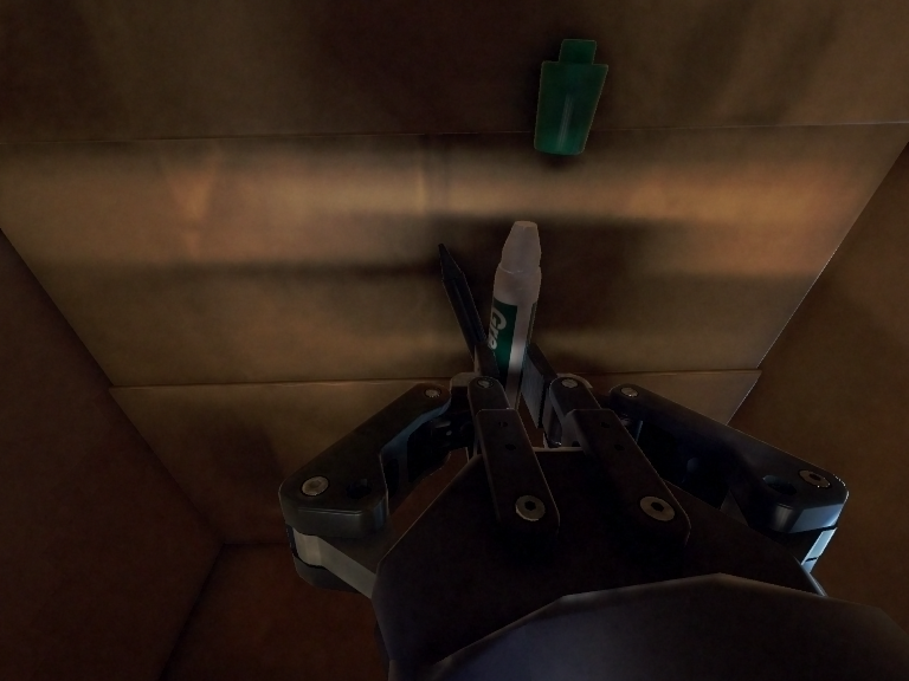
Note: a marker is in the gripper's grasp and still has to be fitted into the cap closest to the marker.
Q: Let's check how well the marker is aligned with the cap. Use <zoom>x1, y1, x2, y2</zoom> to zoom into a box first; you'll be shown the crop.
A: <zoom>410, 120, 650, 360</zoom>
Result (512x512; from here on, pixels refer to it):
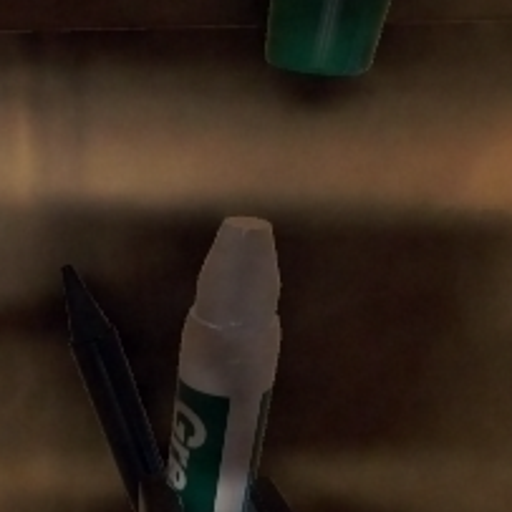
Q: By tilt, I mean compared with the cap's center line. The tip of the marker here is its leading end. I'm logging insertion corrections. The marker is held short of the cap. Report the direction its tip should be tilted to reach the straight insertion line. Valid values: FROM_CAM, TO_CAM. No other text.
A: TO_CAM
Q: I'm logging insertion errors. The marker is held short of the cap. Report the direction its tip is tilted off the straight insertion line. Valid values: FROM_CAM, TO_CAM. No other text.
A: FROM_CAM
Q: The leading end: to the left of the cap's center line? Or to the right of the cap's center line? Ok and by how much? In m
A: left, 0.0063 m
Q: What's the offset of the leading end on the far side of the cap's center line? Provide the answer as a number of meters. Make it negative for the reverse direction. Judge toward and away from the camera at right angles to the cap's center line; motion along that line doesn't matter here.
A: -0.0067
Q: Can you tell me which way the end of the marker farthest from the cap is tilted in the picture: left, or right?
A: Right
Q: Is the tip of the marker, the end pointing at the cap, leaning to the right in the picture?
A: No
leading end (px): [247, 222]
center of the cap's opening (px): [316, 63]
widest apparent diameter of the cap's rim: 95 px
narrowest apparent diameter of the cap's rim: 18 px
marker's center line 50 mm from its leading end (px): [211, 471]
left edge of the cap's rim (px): [269, 58]
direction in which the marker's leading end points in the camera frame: [0.04, -0.84, -0.53]
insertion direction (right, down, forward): [0.05, -0.78, -0.62]
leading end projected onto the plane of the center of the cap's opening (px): [273, 68]
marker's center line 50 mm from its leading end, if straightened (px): [208, 456]
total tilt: 6°
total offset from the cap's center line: 0.0092 m
